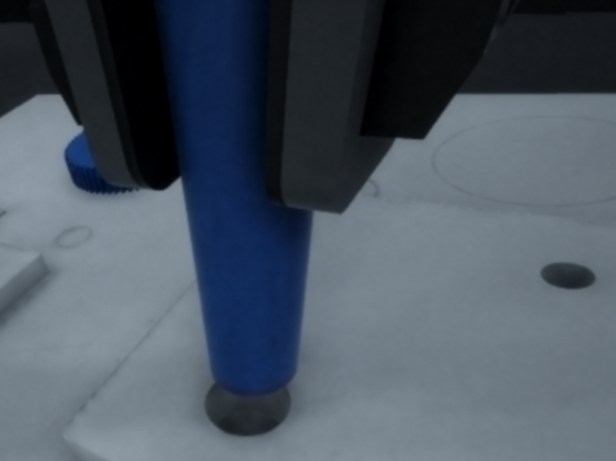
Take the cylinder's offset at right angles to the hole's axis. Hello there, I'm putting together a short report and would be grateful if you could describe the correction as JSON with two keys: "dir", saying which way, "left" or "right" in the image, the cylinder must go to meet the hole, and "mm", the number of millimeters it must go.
{"dir": "left", "mm": 1}
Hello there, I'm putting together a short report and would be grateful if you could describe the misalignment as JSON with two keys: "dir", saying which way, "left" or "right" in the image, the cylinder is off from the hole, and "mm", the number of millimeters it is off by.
{"dir": "right", "mm": 1}
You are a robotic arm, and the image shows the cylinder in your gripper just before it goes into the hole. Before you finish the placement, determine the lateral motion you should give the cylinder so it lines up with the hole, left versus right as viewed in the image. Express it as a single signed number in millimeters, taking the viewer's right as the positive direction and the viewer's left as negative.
-1 mm
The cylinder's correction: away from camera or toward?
Toward the camera.
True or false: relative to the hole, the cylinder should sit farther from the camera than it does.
False
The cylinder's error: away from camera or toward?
Away from the camera.
